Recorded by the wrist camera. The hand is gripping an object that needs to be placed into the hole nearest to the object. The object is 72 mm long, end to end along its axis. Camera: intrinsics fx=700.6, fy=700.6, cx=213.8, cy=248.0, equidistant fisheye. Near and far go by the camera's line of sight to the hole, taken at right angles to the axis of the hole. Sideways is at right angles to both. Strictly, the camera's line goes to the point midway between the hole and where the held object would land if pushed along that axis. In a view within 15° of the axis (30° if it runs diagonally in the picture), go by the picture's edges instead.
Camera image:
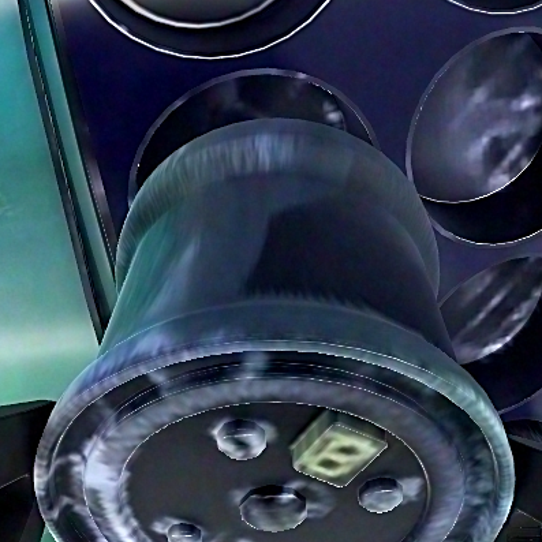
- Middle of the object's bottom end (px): x=277, y=262
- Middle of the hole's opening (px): x=259, y=192
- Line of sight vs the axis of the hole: 25°
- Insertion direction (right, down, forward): [-0.12, -0.46, 0.88]
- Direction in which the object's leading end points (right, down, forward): [0.08, -0.52, 0.85]
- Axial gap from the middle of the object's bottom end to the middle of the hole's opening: 49.9 mm
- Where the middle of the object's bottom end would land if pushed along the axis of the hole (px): x=243, y=180
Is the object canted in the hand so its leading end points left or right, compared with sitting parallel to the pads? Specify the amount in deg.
Left, 1°
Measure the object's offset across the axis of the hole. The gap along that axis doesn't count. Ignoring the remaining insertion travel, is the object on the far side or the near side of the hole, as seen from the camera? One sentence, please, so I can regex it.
It is on the near side.
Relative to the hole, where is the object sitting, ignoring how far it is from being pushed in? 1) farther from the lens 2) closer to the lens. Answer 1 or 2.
2
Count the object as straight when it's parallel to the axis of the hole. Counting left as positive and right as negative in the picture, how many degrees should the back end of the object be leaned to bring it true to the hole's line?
-12°
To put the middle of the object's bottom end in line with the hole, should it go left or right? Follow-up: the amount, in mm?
Right, 2.8 mm
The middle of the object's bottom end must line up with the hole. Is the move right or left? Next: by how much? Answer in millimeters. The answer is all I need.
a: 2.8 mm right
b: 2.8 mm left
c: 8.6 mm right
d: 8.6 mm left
a
